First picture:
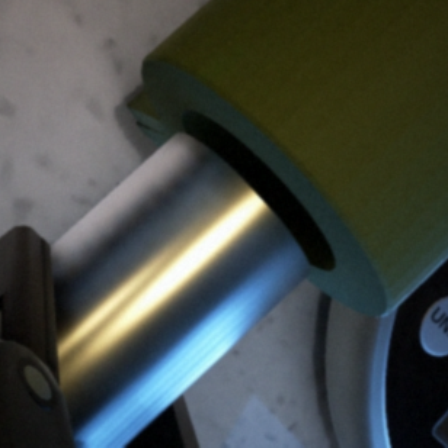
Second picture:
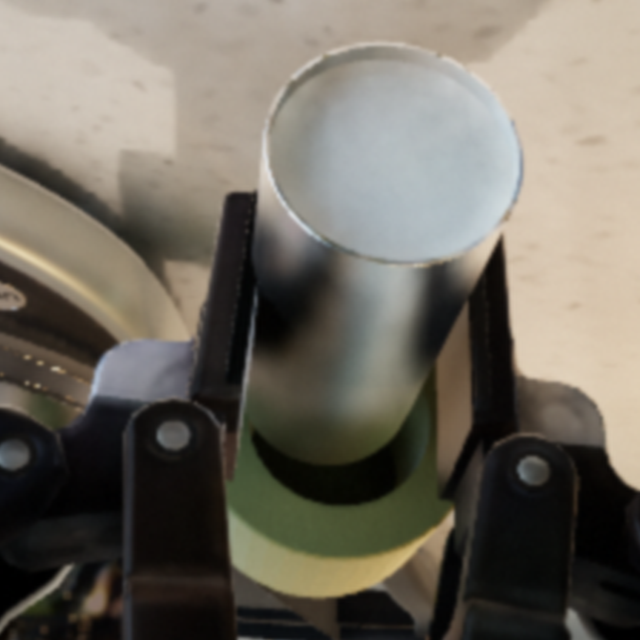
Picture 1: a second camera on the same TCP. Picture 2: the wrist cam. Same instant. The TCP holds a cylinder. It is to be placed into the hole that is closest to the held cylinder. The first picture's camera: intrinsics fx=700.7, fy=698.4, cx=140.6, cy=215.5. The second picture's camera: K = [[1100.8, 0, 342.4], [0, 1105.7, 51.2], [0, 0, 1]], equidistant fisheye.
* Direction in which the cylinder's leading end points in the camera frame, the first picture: [0.74, -0.67, 0.07]
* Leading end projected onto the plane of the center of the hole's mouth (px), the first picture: [248, 197]
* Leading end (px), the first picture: [241, 204]
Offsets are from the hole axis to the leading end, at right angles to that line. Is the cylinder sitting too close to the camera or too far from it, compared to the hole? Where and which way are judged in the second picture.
Too far
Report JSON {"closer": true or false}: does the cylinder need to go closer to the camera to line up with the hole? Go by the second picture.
{"closer": true}
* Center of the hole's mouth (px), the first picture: [255, 191]
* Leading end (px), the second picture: [326, 383]
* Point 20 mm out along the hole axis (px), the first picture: [158, 281]
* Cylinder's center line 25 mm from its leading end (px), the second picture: [342, 329]
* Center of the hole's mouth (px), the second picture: [339, 418]
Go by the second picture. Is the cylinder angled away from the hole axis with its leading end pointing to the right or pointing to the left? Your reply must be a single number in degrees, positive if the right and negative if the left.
0
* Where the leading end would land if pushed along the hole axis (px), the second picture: [325, 386]
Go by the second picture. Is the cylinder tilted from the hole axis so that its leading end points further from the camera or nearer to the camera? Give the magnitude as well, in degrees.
0 degrees
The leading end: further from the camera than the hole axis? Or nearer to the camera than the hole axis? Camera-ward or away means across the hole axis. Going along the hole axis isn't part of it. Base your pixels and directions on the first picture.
Further
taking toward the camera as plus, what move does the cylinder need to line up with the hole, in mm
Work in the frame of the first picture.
+6.6 mm
